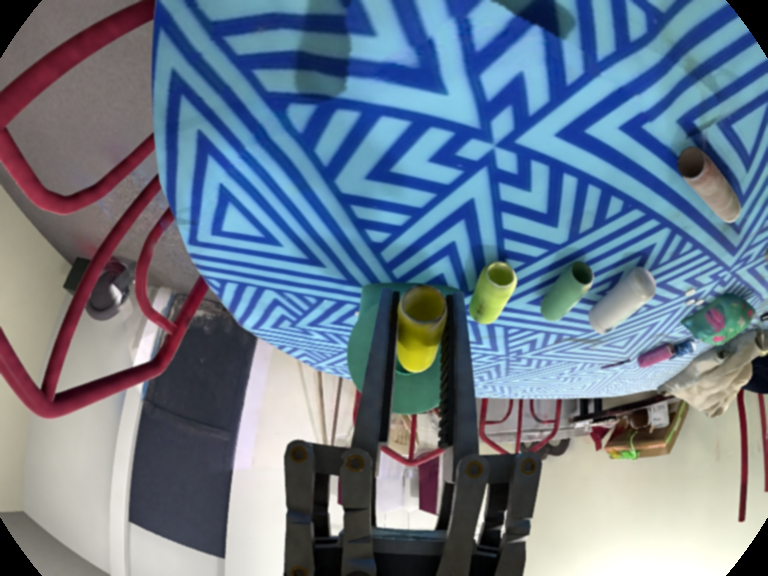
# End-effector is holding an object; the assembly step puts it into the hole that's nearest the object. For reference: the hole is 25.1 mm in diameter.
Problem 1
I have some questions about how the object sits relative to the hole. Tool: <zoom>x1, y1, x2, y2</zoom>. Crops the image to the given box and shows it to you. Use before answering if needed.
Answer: <zoom>340, 260, 520, 440</zoom>
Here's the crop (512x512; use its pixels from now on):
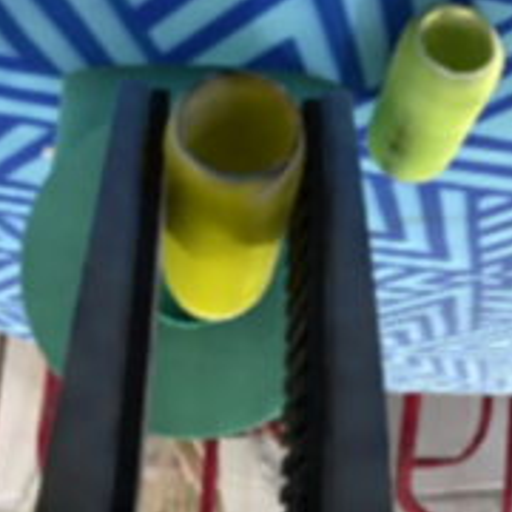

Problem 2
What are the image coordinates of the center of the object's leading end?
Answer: (215, 275)

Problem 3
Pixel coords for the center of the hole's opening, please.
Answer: (189, 268)

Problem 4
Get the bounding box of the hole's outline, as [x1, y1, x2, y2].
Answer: [131, 211, 247, 326]

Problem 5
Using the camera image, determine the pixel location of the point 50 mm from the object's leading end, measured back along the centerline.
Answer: (234, 149)

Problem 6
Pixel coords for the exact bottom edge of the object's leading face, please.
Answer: (217, 319)

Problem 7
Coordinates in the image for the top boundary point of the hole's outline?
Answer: (189, 210)

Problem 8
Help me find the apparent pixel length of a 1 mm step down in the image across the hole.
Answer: 4.6

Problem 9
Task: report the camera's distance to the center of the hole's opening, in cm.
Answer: 19.0 cm

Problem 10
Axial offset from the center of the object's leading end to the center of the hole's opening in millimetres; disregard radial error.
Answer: Hard to tell from nearly end-on: probably 1 to 21 mm. A side view would help.

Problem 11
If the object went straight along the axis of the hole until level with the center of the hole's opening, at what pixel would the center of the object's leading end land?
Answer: (215, 275)

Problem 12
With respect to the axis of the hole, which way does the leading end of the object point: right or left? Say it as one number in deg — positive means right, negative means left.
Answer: -3

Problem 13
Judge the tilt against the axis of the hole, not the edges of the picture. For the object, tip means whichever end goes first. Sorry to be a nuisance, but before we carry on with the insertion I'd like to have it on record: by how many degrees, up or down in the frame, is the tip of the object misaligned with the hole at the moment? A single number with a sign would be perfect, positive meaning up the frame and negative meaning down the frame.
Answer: -21°

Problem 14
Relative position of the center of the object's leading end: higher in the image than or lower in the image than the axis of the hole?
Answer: Lower

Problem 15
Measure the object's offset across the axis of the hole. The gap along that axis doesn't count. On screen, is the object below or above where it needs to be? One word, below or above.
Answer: below

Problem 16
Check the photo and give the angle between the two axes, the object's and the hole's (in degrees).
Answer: 22 deg
